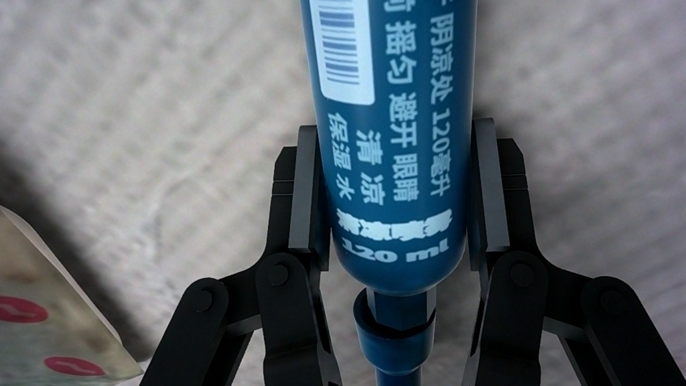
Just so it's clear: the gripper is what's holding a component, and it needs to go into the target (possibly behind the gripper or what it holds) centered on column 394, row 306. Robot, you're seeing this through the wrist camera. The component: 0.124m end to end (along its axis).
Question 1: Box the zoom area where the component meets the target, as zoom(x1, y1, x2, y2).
zoom(200, 60, 510, 370)
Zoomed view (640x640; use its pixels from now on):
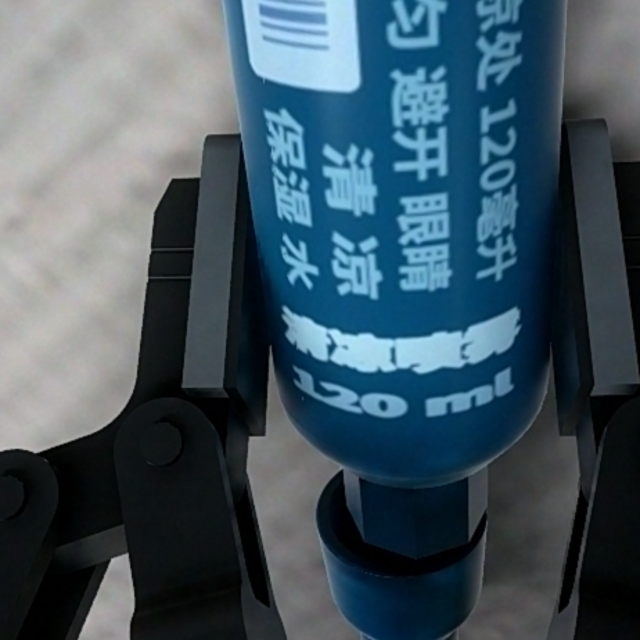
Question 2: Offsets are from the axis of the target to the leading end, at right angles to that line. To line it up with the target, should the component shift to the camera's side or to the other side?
the other side
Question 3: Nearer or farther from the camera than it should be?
nearer
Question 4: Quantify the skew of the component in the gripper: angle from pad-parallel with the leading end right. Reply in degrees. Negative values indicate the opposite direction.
0
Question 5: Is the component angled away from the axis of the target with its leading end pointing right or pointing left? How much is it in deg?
0°
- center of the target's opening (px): (400, 508)
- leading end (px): (416, 505)
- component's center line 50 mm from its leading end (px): (403, 239)
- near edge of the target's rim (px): (403, 566)
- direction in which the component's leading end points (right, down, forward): [0.10, 0.83, 0.54]
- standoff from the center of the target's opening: 3 mm
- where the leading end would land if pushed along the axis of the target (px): (417, 518)
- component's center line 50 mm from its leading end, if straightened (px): (400, 239)
